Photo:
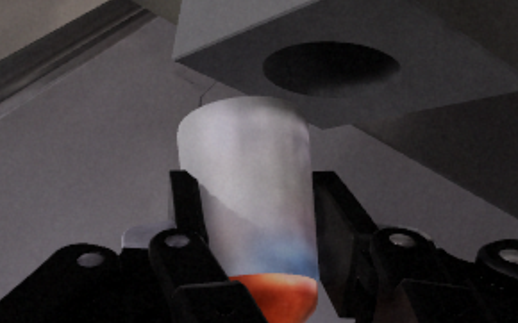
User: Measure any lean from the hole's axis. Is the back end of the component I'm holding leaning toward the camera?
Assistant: Yes.

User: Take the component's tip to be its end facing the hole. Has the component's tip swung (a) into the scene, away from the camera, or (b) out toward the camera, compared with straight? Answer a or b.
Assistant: a

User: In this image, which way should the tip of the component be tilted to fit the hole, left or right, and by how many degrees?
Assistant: Right, 13 degrees

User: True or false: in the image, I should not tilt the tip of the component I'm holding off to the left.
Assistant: True

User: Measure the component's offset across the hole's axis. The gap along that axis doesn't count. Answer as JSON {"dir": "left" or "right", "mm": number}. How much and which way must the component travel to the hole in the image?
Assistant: {"dir": "right", "mm": 21.5}

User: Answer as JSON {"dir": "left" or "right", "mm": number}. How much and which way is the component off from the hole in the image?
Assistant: {"dir": "left", "mm": 21.5}

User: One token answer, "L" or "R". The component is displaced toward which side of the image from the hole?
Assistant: L
